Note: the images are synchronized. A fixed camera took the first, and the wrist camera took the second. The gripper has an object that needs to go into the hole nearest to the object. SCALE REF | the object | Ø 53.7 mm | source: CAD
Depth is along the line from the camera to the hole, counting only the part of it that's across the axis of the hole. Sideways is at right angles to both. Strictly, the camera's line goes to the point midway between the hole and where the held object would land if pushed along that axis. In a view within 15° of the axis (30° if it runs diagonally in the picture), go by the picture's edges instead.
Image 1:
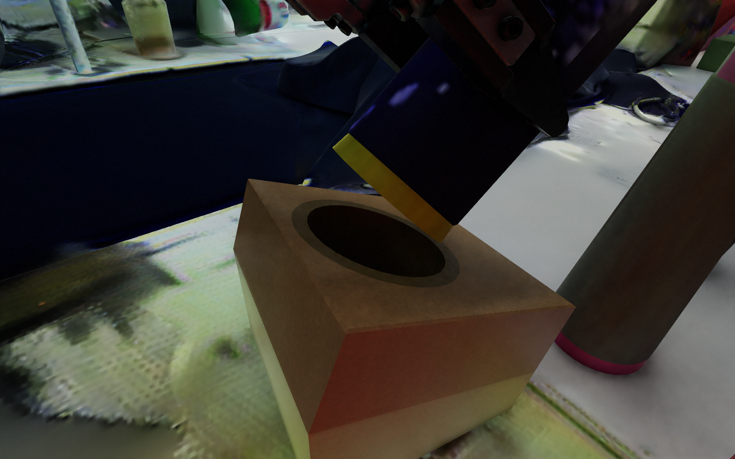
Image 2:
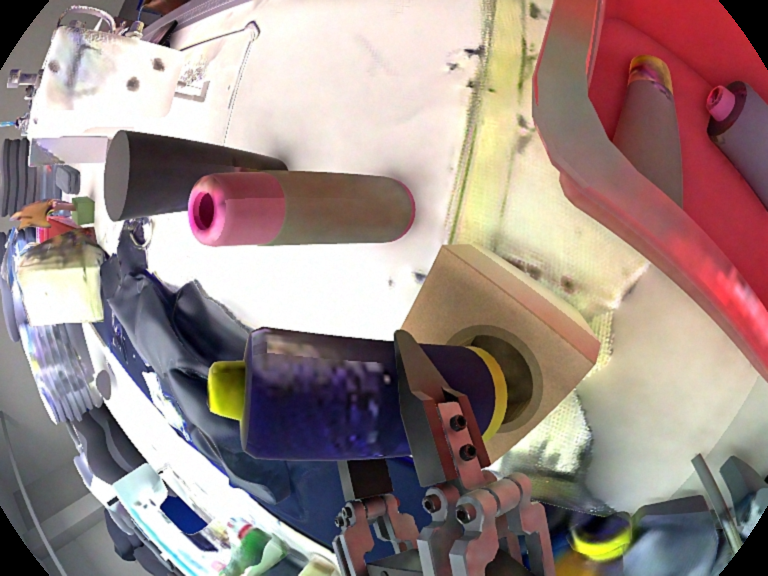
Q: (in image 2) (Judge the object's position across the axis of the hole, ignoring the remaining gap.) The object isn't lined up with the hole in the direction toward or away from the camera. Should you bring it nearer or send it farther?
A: Nearer
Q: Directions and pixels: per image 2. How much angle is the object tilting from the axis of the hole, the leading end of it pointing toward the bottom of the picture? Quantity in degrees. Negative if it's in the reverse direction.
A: 24
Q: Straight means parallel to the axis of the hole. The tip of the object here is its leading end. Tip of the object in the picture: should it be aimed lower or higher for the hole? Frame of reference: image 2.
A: higher
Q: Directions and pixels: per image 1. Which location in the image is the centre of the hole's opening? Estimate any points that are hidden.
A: (377, 236)
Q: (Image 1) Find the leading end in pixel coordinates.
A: (387, 195)
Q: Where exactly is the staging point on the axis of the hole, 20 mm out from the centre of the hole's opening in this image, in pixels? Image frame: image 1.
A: (395, 188)
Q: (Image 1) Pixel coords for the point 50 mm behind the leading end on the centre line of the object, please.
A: (480, 90)
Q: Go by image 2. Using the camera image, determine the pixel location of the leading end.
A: (466, 396)
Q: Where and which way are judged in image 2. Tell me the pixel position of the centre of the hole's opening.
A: (486, 382)
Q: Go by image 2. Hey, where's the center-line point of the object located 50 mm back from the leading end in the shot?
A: (385, 399)
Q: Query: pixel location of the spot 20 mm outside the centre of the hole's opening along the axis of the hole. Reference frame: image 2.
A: (469, 396)
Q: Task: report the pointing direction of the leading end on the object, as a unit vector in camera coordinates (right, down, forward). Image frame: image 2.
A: [0.86, 0.19, 0.48]
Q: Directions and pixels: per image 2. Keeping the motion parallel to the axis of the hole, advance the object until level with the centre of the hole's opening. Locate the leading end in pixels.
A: (479, 386)
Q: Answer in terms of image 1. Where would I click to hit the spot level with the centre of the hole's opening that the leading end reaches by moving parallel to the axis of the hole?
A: (374, 230)
